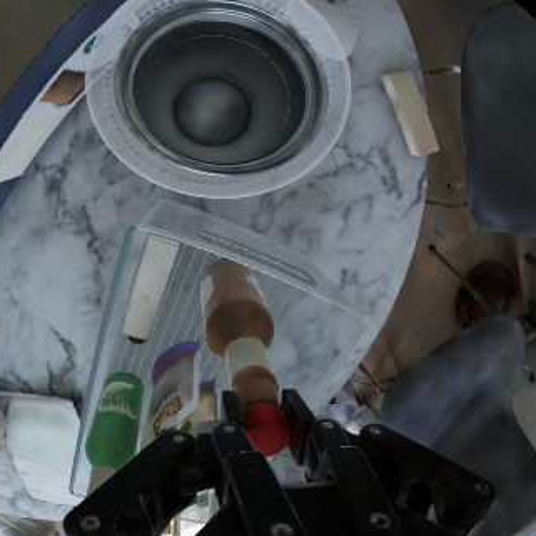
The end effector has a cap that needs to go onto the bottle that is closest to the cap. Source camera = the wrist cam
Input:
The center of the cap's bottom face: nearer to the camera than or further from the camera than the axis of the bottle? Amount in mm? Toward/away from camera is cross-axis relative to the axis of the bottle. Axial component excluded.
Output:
1.9 mm nearer

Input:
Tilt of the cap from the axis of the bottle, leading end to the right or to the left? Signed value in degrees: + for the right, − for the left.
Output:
0

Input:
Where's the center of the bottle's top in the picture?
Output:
(259, 415)

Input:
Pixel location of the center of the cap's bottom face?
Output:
(260, 422)

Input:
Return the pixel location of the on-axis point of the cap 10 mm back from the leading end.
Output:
(263, 437)

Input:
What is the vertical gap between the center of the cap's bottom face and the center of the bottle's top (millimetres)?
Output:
6.7

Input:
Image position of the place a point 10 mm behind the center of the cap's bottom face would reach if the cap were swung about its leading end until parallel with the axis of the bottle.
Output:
(263, 437)

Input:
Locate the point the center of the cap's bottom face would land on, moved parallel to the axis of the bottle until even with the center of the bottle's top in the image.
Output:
(258, 412)
